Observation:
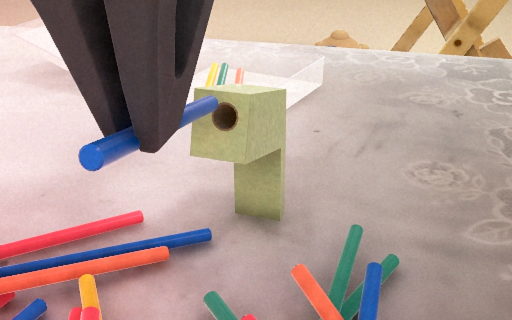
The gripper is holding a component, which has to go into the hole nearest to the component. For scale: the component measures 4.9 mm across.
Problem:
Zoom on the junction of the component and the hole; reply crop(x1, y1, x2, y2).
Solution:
crop(150, 50, 260, 160)
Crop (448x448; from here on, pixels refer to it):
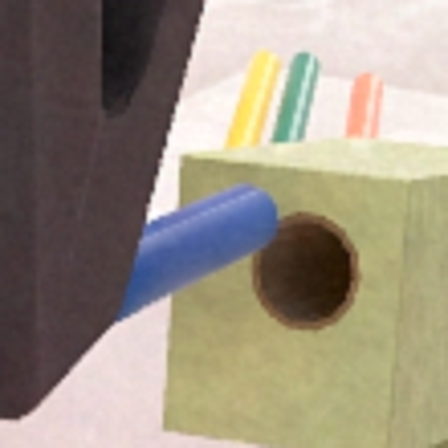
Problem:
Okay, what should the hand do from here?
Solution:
Swing the component's back end 5° toward the top of the picture and 6° to the far side, pivoting on its leading end. Move the component 4.6 mm toward the bottom of the picture. Then slide it straight in.
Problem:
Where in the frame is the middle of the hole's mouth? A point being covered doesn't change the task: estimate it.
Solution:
x=305, y=272
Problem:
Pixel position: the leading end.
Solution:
x=247, y=217
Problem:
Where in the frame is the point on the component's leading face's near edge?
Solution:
x=280, y=210
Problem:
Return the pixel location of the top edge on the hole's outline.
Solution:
x=295, y=221
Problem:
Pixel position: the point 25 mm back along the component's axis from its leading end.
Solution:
x=135, y=268
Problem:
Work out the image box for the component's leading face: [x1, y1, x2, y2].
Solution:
[215, 183, 280, 251]
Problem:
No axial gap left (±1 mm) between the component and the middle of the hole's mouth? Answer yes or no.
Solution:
no
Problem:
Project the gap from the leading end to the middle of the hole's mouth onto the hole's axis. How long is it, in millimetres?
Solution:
6.4 mm
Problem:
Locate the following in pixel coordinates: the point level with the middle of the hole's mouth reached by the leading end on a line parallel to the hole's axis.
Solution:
x=281, y=212
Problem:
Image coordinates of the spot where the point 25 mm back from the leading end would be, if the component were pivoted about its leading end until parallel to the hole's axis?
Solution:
x=88, y=243
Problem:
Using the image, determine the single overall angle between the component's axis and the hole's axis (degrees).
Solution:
8°
